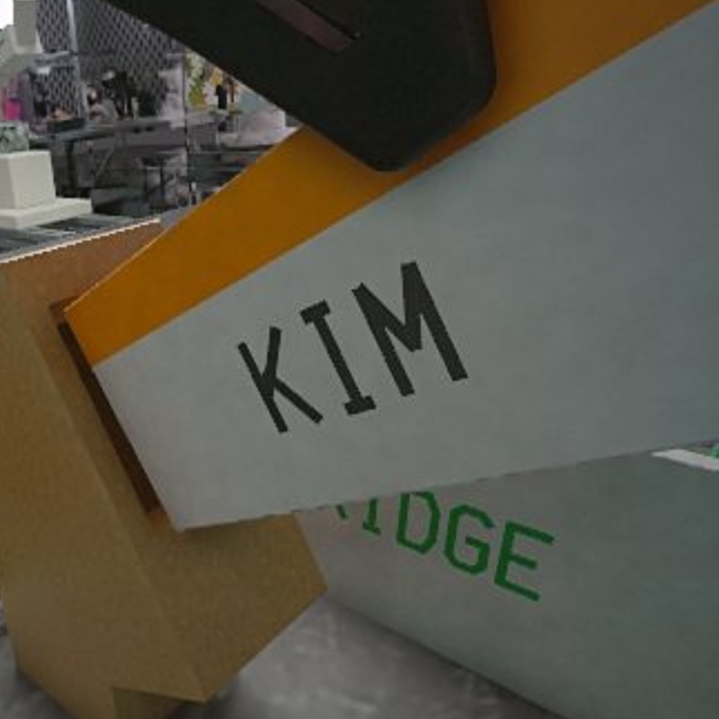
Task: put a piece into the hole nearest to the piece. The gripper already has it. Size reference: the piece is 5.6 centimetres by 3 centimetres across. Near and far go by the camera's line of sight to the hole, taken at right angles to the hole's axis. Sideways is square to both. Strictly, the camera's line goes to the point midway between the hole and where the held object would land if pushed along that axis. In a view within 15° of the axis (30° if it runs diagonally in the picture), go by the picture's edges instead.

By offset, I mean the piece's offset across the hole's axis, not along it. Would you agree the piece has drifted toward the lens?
No
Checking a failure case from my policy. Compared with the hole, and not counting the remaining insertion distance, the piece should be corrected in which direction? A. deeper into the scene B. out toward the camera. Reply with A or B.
B
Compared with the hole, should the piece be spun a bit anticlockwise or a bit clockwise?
clockwise
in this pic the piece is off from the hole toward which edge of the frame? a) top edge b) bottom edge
b
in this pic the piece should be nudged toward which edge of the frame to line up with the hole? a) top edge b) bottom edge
a
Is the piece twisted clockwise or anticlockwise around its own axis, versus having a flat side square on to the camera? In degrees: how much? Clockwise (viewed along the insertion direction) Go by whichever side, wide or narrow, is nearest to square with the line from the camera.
Anticlockwise, 4°
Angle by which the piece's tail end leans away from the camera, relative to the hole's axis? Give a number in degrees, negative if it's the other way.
1
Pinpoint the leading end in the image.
(163, 399)
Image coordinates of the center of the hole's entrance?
(152, 398)
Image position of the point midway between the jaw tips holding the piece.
(487, 110)
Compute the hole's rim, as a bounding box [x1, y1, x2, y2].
[46, 271, 244, 537]
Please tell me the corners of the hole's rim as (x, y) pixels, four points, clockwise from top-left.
(46, 305), (148, 271), (244, 479), (156, 537)
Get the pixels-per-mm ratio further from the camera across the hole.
3.3
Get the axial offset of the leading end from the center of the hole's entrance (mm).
2 mm
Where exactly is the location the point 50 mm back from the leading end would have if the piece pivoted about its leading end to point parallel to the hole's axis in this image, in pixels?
(325, 329)
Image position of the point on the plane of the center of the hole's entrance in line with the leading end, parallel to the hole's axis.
(159, 401)
